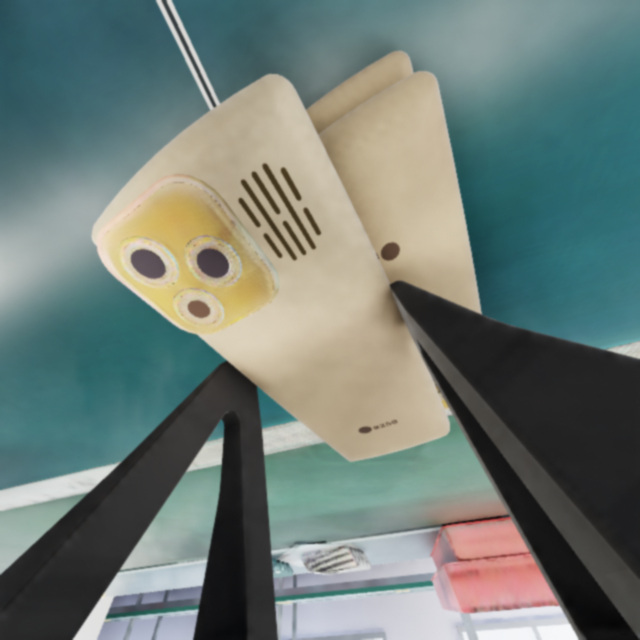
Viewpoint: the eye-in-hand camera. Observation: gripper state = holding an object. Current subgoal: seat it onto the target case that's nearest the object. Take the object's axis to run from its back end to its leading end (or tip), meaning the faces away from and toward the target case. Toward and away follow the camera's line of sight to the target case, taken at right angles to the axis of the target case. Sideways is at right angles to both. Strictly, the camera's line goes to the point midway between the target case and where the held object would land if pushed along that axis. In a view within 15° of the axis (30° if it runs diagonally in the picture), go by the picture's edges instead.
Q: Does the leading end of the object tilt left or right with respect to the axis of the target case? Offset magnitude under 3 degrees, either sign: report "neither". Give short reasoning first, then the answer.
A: Leading end at (332, 358)
10 mm back along its center line: (334, 381)
If it were straight, that would be at (335, 382)
The difference has a component of 0.3 px left
At about 3.1 px/mm, that's 0.3 / 3.1 = 0.1 mm
Its back end leans asin(0.1 / 10) = 1° that way, so its leading end points right
Answer: neither
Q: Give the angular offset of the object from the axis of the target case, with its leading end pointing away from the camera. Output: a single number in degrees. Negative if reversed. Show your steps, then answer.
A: Leading end at (332, 358)
10 mm back along its center line: (334, 381)
If it were straight, that would be at (335, 382)
The difference has a component of 0.6 px toward the camera
At about 2.03 px/mm, that's 0.6 / 2.03 = 0.3 mm
Its back end leans asin(0.3 / 10) = 2° that way, so its leading end points away from the camera
Answer: 2
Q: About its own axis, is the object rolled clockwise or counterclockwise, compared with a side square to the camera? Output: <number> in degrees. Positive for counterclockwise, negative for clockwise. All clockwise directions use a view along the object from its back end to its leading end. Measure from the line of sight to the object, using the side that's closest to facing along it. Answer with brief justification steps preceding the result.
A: Across its leading end, its midline runs from (268, 385) to (409, 325)
Square to the camera, that would run from (254, 366) to (412, 350)
So it's rolled about 24° counterclockwise
Answer: 24
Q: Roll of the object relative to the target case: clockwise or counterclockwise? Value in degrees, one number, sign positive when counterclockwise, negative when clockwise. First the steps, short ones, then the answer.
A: Across its leading end, its midline runs from (268, 385) to (409, 325)
Matched to the target case, that would run from (269, 386) to (408, 323)
So it's rolled about 2° clockwise
Answer: -2
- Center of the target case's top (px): (411, 334)
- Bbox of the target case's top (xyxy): [245, 83, 497, 423]
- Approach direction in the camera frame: [-0.06, -0.62, 0.78]
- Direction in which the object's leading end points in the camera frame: [-0.04, -0.60, 0.80]
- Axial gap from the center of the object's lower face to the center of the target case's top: 8.0 mm
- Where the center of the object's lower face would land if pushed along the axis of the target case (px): (330, 342)
